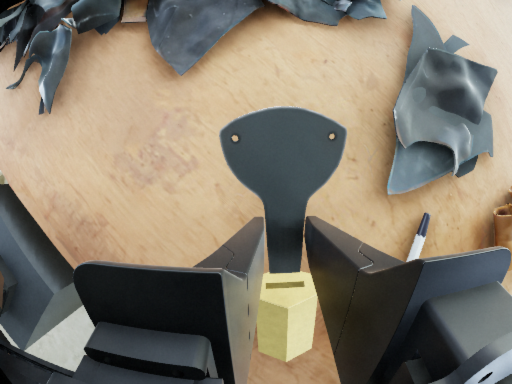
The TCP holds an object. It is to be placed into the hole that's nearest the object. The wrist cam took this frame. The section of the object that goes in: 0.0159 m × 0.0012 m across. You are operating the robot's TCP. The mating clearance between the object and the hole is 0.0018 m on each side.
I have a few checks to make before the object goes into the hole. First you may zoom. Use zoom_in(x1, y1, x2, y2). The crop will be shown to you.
zoom_in(170, 150, 350, 330)
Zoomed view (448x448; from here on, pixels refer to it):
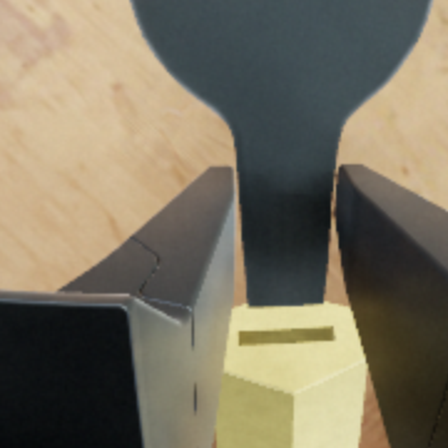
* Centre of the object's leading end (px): (285, 304)
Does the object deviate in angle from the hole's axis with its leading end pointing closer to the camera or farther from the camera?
Farther
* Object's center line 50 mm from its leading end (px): (283, 43)
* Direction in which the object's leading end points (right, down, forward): [0.05, 0.94, 0.35]
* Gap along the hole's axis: 11.0 mm
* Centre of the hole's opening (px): (286, 336)
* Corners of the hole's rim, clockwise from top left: (237, 331), (333, 326), (336, 340), (238, 345)
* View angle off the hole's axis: 53 degrees
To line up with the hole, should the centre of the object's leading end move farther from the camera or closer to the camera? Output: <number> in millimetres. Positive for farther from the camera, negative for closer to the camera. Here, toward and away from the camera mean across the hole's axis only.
4.7
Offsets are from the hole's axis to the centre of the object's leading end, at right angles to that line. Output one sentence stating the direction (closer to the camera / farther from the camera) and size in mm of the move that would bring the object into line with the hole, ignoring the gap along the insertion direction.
Move it 4.7 mm farther from the camera.
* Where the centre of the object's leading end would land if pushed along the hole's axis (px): (285, 350)
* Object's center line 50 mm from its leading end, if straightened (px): (283, 39)
